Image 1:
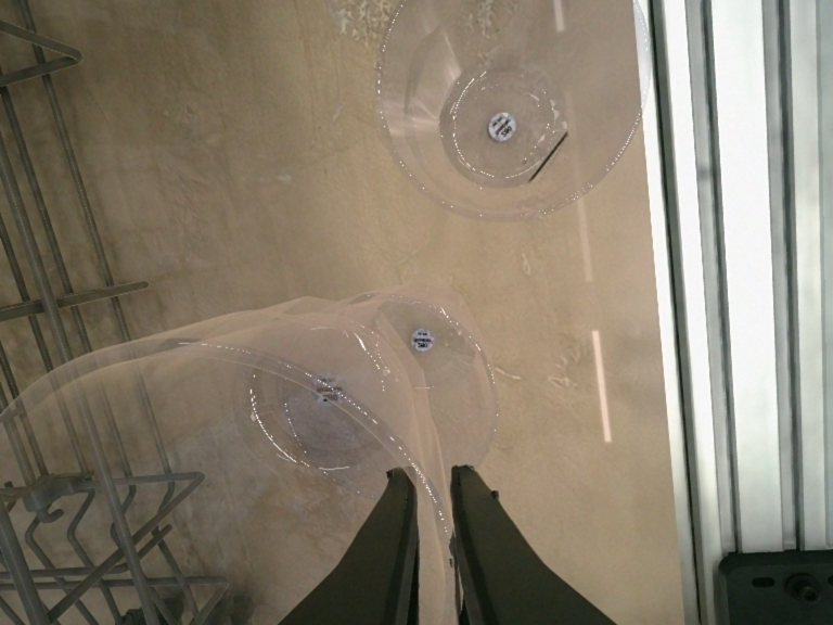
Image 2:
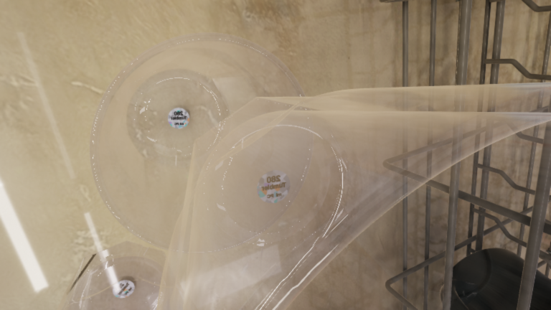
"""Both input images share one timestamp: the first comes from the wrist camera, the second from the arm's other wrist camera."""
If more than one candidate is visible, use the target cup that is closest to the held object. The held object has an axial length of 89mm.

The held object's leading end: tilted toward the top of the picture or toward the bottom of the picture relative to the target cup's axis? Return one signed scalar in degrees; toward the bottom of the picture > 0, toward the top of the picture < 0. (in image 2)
0

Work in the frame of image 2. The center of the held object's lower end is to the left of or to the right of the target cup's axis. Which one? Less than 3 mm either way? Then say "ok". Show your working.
Leading end at (271, 183), target cup at (219, 152)
Gap along the axis ≈ 11.4 mm
Pushed straight in, it lands at (259, 174)
Its miss has a component of 39.6 px to the right
Scale that way ≈ 2.49 px/mm
Offset = 39.6 / 2.49 = 15.9 mm
Answer: right

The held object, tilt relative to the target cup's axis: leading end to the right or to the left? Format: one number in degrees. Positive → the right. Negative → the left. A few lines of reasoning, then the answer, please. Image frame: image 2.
Leading end at (271, 183)
50 mm back along its center line: (340, 259)
If it were straight, that would be at (361, 252)
The difference has a component of 21.4 px to the left
At about 3.66 px/mm, that's 21.4 / 3.66 = 5.8 mm
Its tail end leans asin(5.8 / 50) = 7° that way, so its leading end points to the right
Answer: 7

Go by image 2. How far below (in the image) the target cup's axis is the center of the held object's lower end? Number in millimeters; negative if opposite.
11.2
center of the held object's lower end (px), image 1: (331, 386)
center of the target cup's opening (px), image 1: (385, 404)
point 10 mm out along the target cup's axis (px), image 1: (378, 416)
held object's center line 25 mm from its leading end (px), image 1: (311, 417)
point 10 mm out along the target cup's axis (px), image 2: (227, 159)
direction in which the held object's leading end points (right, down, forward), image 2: [-0.32, -0.26, 0.91]
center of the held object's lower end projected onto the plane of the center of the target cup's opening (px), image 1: (341, 374)

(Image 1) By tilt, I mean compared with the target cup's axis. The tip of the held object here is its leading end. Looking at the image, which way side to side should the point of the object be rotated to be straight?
Right

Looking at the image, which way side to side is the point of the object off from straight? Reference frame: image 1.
Left
